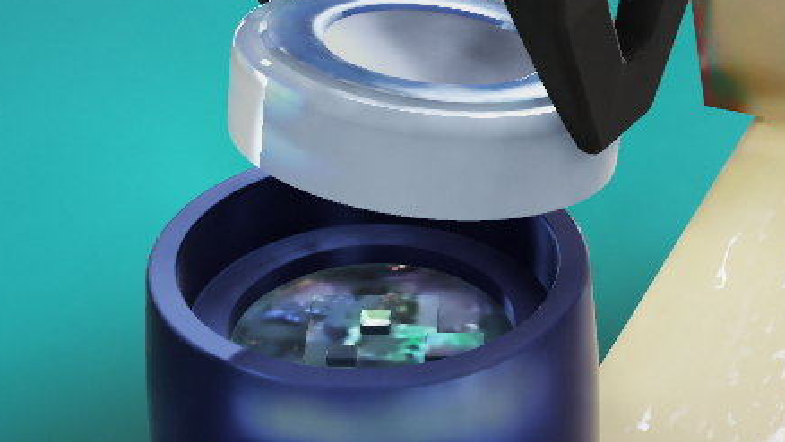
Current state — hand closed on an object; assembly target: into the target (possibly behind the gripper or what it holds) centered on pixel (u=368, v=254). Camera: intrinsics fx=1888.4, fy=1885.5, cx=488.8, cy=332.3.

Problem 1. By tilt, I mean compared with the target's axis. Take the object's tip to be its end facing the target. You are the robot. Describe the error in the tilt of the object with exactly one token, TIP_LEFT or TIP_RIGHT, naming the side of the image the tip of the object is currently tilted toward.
TIP_LEFT
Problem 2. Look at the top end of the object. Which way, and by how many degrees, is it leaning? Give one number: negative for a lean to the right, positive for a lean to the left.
-7°
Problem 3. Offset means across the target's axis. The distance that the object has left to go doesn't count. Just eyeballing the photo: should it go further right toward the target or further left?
It should go further left.
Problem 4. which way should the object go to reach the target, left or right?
left
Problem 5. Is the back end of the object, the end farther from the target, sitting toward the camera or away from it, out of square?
Away from it
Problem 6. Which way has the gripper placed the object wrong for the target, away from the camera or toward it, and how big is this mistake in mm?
Toward the camera, 3.9 mm.
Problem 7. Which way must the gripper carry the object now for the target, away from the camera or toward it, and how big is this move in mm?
Away from the camera, 3.9 mm.
